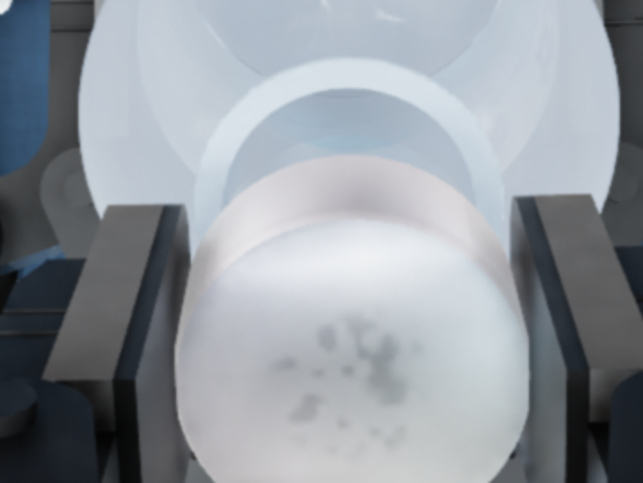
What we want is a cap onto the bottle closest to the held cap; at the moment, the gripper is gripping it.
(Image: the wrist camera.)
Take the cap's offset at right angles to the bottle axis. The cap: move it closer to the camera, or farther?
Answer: Closer
